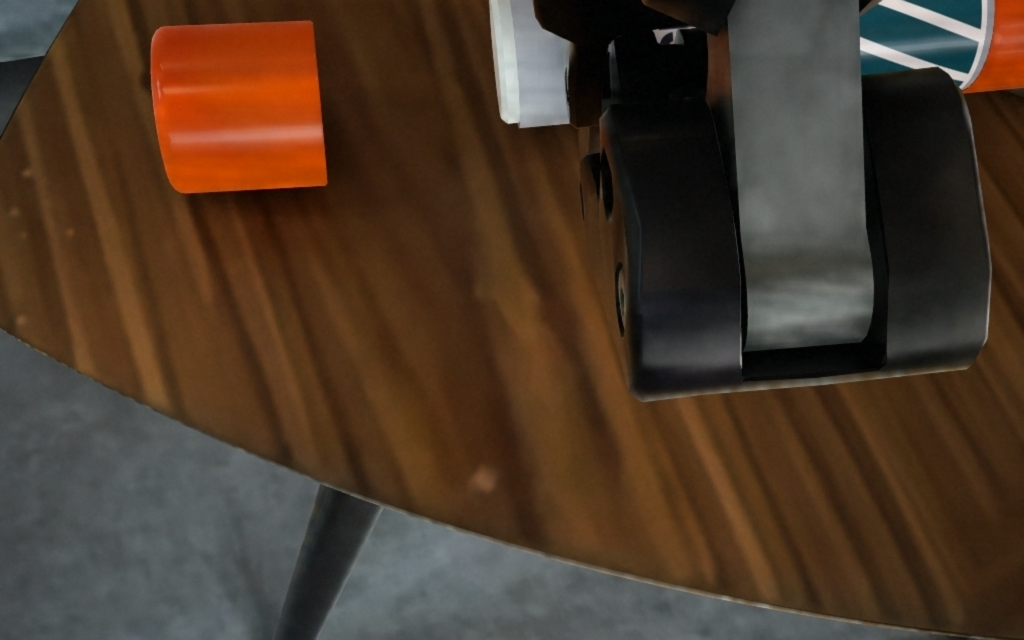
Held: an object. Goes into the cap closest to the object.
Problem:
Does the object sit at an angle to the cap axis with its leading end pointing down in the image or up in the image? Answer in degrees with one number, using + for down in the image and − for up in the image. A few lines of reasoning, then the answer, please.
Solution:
Leading end at [494, 58]
50 mm back along its center line: [778, 31]
If it were straight, that would be at [764, 46]
The difference has a component of 13.2 px up in the image
At about 5.8 px/mm, that's 13.2 / 5.8 = 2.3 mm
Its back end leans asin(2.3 / 50) = 3° that way, so its leading end points down in the image
Answer: 3

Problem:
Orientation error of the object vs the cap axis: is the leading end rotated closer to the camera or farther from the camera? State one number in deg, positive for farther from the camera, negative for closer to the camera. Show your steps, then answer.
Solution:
Leading end at [494, 58]
50 mm back along its center line: [778, 31]
If it were straight, that would be at [764, 46]
The difference has a component of 16.8 px closer to the camera
At about 2.43 px/mm, that's 16.8 / 2.43 = 6.9 mm
Its back end leans asin(6.9 / 50) = 8° that way, so its leading end points farther from the camera
Answer: 8

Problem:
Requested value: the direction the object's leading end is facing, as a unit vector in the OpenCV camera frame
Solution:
[-0.99, 0.10, -0.03]

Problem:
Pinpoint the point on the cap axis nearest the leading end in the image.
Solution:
[497, 94]

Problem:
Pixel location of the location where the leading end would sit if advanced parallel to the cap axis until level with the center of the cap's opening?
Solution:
[316, 67]
